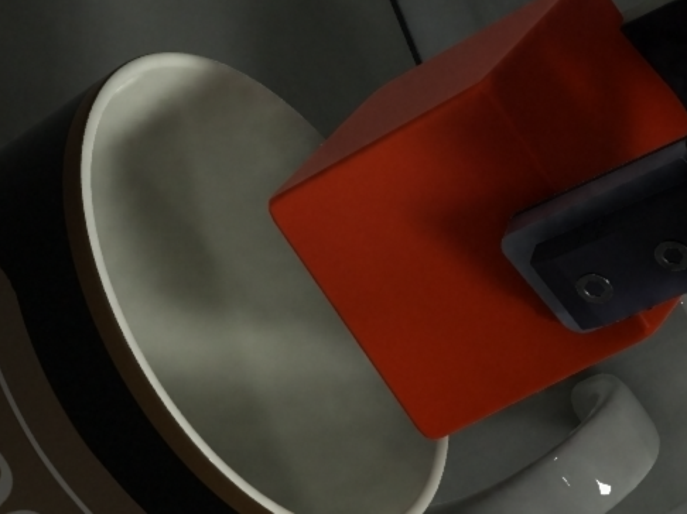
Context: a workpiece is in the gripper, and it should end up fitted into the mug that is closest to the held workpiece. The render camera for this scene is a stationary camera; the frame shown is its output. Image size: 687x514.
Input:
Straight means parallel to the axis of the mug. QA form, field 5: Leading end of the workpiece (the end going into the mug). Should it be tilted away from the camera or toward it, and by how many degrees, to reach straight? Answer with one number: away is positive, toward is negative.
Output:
-5°

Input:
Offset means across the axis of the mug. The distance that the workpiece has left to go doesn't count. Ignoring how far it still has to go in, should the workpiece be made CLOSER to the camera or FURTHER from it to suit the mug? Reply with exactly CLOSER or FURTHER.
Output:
CLOSER

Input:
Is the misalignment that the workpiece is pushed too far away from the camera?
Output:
Yes

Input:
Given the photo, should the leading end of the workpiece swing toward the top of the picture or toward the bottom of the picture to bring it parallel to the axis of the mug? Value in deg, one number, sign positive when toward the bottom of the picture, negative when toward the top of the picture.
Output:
1

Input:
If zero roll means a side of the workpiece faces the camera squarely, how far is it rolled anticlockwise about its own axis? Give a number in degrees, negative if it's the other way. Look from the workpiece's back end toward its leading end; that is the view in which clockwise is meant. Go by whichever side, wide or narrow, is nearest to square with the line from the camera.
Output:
11

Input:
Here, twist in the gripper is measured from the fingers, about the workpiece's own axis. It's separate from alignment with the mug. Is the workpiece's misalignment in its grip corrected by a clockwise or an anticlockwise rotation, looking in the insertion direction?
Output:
Anticlockwise

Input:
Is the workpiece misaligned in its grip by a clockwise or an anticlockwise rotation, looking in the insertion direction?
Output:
Clockwise
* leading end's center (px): (400, 262)
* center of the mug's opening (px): (272, 290)
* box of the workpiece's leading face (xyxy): [258, 88, 533, 447]
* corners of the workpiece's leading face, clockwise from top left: (258, 204), (376, 88), (533, 317), (426, 447)
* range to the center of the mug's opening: 58.5 cm
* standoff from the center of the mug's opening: 8.6 mm
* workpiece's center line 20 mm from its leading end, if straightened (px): (490, 212)
